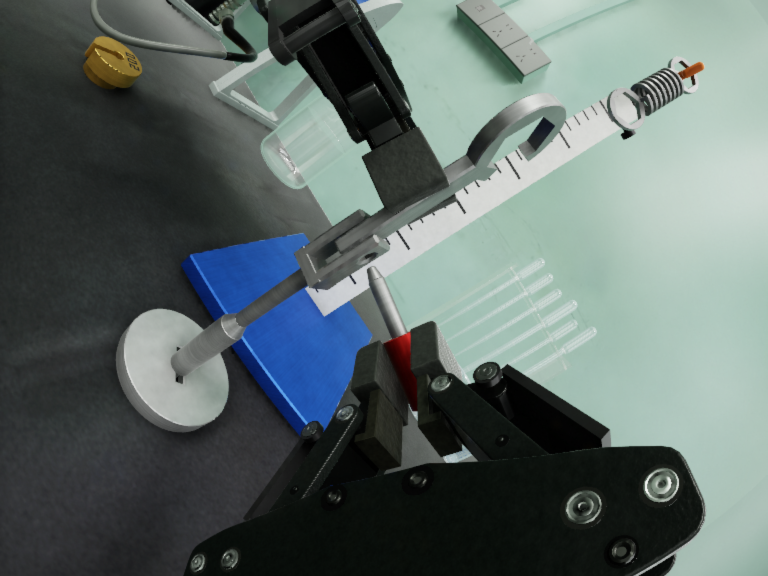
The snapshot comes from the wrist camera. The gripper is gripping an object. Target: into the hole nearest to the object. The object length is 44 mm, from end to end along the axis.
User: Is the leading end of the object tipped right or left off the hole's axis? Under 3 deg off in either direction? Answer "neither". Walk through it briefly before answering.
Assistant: Leading end at [370, 267]
20 mm back along its center line: [397, 330]
If it were straight, that would be at [402, 327]
The difference has a component of 5.4 px left
At about 3.5 px/mm, that's 5.4 / 3.5 = 1.5 mm
Its back end leans asin(1.5 / 20) = 4° that way, so its leading end points right
Answer: Right

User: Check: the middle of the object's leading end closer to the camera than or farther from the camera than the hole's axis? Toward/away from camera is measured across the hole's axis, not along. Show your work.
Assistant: Leading end at [370, 267], hole at [367, 258]
Gap along the axis ≈ 3.8 mm
Pushed straight in, it lands at [364, 256]
Its miss has a component of 2.6 px closer to the camera
Scale that way ≈ 1.02 px/mm
Offset = 2.6 / 1.02 = 2.5 mm
Answer: Closer

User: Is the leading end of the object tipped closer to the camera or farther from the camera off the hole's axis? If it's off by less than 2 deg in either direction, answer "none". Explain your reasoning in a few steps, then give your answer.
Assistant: If it were straight, the object would be seen about 74° from end-on
It's seen about 79° from end-on
Its back end leans 79 - 74 = 5° farther from the camera, so its leading end points closer to the camera
Answer: Closer

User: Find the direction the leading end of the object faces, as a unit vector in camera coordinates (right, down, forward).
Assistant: [-0.39, -0.91, 0.12]

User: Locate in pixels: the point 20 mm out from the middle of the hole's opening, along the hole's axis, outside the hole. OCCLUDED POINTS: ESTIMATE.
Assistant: [397, 316]

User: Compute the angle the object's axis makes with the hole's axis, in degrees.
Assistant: 7 deg
